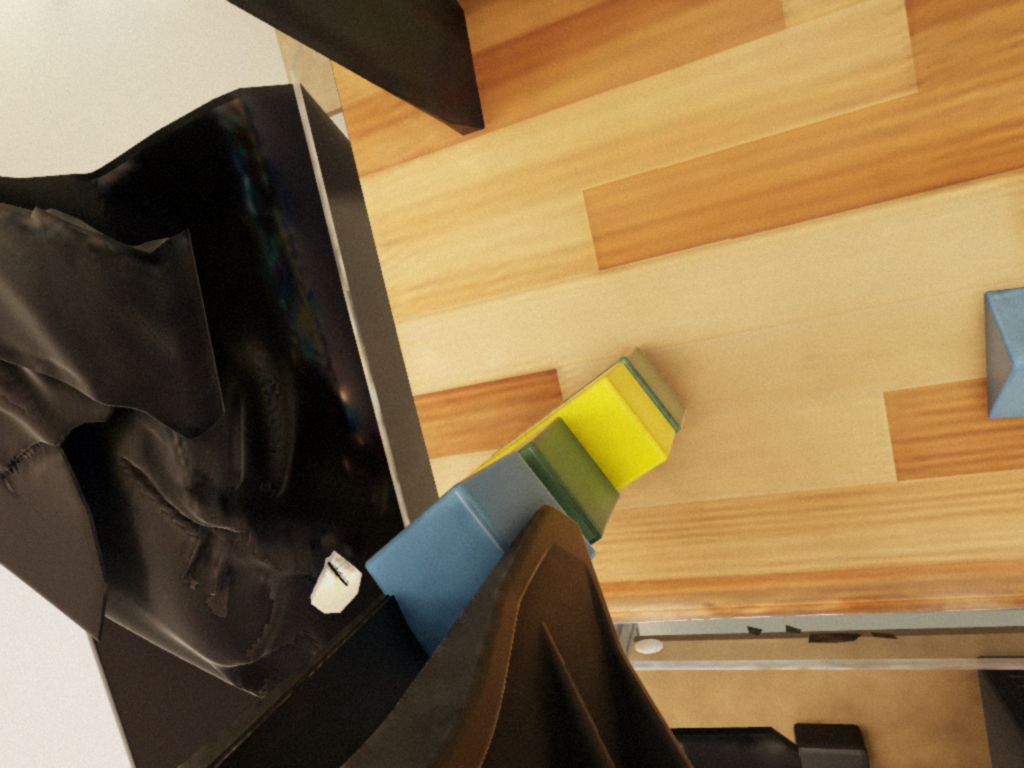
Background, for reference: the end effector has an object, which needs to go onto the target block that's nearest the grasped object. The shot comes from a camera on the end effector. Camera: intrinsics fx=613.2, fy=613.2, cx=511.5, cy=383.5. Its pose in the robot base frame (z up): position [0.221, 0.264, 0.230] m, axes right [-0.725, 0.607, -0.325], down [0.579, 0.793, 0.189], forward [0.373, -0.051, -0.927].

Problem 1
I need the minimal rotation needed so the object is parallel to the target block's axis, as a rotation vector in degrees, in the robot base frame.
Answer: [-5, -1, 0]
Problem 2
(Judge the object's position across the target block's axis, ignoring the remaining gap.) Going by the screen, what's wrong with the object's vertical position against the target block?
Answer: It's high
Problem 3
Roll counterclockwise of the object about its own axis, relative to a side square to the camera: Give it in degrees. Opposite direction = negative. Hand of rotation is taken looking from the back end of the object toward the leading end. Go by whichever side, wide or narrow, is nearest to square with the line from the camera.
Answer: -4
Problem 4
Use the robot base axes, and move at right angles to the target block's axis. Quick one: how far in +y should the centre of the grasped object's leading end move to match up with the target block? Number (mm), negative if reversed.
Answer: 0.5
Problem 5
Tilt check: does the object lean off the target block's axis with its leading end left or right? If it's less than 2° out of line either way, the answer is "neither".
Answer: Right
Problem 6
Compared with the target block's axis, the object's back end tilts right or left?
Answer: Left
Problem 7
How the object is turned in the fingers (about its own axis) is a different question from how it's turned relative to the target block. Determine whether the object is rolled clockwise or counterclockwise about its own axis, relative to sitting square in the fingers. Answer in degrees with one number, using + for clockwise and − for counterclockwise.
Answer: -13
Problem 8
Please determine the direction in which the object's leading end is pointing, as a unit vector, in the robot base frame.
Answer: [-0.01, 0.08, -1.00]
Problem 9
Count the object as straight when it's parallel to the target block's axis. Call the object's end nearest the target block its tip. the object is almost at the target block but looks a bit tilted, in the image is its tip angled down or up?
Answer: its tip is angled down.
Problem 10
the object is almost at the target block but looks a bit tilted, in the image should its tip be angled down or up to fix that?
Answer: its tip should be angled up.
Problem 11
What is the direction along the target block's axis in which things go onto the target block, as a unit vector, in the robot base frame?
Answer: [0.00, 0.00, -1.00]
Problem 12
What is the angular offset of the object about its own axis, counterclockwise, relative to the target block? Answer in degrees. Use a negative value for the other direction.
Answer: 4
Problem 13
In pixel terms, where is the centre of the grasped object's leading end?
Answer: [511, 534]
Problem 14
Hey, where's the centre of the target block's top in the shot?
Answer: [522, 520]
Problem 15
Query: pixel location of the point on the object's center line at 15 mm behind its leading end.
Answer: [484, 559]
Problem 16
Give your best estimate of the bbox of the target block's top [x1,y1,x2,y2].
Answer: [446, 441, 604, 594]
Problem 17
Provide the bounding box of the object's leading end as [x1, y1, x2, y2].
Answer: [433, 447, 599, 617]
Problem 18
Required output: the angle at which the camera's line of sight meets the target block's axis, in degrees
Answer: 30
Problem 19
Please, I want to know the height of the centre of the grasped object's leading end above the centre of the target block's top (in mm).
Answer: 11.9
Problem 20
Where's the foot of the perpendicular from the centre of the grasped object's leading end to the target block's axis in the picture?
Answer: [506, 540]
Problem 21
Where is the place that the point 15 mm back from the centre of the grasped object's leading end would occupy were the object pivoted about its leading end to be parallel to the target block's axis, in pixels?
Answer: [488, 564]
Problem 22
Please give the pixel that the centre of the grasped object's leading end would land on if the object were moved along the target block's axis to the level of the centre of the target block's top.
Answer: [527, 514]
